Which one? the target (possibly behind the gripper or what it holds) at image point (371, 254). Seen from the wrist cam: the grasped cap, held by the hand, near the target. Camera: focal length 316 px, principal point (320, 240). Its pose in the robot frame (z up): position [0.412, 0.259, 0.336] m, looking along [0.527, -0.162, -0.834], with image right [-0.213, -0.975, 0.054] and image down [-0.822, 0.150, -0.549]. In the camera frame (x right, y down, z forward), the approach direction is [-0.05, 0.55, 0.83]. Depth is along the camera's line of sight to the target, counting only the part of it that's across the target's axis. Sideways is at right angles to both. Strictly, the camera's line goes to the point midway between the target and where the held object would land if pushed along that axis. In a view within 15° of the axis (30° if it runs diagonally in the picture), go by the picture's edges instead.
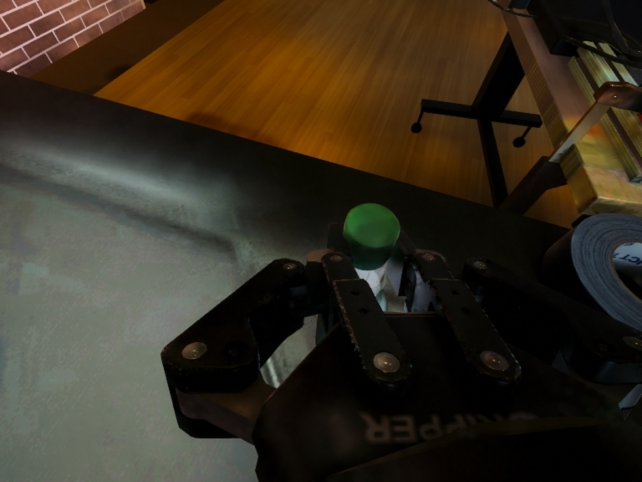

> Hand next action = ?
Move the grasped cap 4.0 mm to the right. Then slide it straight on.
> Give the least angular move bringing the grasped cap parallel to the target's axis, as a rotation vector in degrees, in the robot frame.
[1, 1, 0]
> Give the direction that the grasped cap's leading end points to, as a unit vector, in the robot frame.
[0.02, -0.02, -1.00]
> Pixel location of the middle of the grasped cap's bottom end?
(365, 249)
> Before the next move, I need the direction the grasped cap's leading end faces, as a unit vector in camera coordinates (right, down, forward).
[-0.04, 0.53, 0.85]
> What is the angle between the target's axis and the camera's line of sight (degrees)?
33.1°
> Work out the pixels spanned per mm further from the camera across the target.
1.6
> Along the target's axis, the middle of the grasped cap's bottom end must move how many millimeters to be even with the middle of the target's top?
3.1 mm
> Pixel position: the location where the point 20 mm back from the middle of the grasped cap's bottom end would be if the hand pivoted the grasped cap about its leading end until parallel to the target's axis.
(372, 226)
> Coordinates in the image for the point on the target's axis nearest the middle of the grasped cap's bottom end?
(372, 251)
